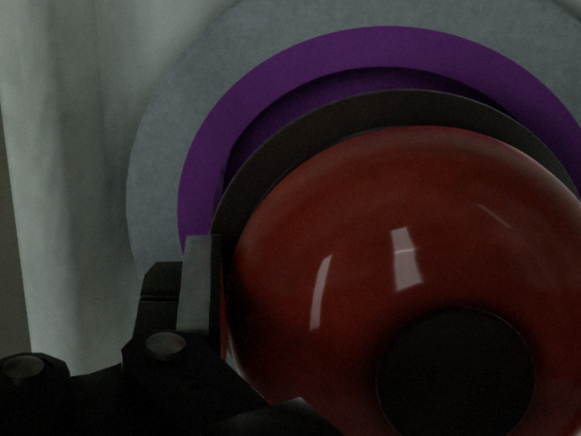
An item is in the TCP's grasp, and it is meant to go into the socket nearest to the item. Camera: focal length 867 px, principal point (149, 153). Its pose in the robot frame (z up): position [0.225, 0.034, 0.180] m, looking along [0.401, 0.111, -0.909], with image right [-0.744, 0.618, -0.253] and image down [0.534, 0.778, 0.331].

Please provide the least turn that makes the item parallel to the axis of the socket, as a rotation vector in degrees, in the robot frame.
[4, 11, 0]

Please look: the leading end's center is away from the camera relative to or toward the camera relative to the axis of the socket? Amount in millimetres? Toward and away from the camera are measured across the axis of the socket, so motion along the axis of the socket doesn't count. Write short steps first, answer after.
Leading end at (390, 268), socket at (378, 230)
Gap along the axis ≈ 22.7 mm
Pushed straight in, it lands at (390, 220)
Its miss has a component of 9.9 px toward the camera
Scale that way ≈ 4.21 px/mm
Offset = 9.9 / 4.21 = 2.4 mm
Answer: 2.4 mm toward

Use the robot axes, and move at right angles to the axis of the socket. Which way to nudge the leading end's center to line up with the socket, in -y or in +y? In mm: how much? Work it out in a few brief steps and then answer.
Move right ≈ -2.5 mm, along [-0.82, 0.58, 0.00]
Move away from the camera ≈ 2.3 mm, along [0.58, 0.82, 0.00]
y: -2.5 × 0.58 + 2.3 × 0.82 = 0.4 mm
Answer: 0.4 mm +y

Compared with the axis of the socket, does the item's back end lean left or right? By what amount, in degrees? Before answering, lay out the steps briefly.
Leading end at (390, 268)
30 mm back along its center line: (427, 343)
If it were straight, that would be at (390, 351)
The difference has a component of 36.9 px right
At about 6.5 px/mm, that's 36.9 / 6.5 = 5.7 mm
Its back end leans asin(5.7 / 30) = 11° that way, so its leading end points left
Answer: 11° right

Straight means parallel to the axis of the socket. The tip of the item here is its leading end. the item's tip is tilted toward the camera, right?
no

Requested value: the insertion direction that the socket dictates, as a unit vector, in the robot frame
[0.00, 0.00, -1.00]

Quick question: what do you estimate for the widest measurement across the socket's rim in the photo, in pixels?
350

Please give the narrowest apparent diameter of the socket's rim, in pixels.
305

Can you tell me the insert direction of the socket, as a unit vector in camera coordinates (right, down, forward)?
[0.25, -0.33, 0.91]

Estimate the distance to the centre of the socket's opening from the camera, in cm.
19.7 cm

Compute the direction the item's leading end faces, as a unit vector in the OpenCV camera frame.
[0.07, -0.27, 0.96]
